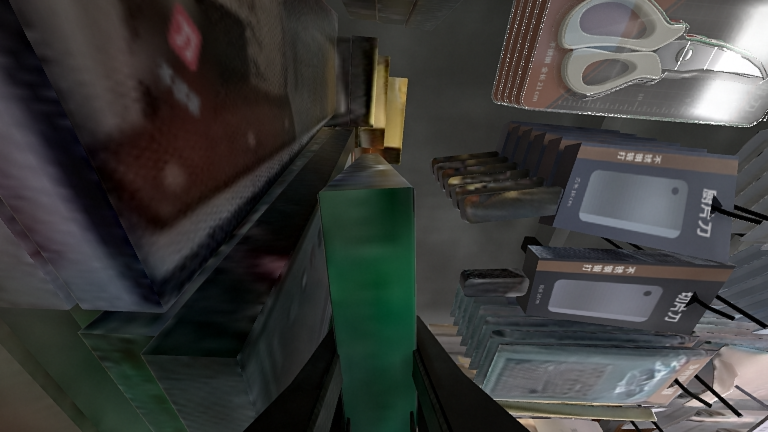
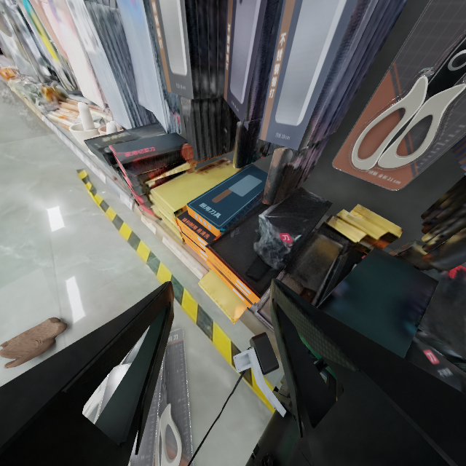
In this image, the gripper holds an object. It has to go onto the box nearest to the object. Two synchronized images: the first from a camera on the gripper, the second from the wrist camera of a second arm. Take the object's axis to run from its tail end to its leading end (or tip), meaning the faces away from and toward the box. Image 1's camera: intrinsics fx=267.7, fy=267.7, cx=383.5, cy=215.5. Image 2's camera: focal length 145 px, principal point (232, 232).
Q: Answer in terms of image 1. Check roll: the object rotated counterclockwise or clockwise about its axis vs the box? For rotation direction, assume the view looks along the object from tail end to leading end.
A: clockwise
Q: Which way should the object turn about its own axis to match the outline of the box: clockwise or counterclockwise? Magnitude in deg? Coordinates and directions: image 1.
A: counterclockwise, 13.0°
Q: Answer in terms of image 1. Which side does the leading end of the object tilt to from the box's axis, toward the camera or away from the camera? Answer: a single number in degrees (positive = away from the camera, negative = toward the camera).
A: 1.0
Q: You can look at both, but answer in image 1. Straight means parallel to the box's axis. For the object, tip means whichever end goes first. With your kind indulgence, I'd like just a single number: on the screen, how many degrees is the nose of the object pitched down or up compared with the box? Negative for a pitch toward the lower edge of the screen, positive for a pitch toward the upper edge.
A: -6.7°
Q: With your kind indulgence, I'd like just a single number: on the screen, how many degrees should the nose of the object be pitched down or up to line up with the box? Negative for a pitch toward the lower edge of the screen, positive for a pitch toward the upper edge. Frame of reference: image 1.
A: +6.7°
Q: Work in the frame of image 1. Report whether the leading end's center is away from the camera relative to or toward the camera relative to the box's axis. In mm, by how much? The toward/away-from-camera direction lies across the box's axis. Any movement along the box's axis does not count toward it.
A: Hard to tell from this view: somewhere between 5 mm toward and 5 mm away. I'd look again from closer, or from another side.
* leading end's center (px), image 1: (360, 229)
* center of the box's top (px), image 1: (338, 228)
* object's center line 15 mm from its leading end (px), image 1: (378, 228)
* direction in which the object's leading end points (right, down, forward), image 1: [-1.00, 0.06, -0.03]
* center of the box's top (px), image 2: (361, 307)
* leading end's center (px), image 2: (368, 306)
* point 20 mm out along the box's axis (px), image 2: (369, 305)
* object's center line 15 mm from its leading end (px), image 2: (373, 303)
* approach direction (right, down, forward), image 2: [-0.06, 0.60, 0.79]
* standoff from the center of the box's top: 18 mm
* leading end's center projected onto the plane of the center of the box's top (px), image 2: (361, 308)
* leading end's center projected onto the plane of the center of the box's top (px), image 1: (338, 228)
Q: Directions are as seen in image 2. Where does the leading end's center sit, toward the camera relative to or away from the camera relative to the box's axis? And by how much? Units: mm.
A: Hard to tell from this view: probably between 10 mm toward and 1 mm away. A closer look or another angle would help.
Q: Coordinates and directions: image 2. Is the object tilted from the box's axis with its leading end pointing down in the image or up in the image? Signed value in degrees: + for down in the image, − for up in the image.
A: 6.6
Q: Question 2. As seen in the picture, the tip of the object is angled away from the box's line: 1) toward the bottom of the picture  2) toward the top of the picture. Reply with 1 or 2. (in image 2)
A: 1
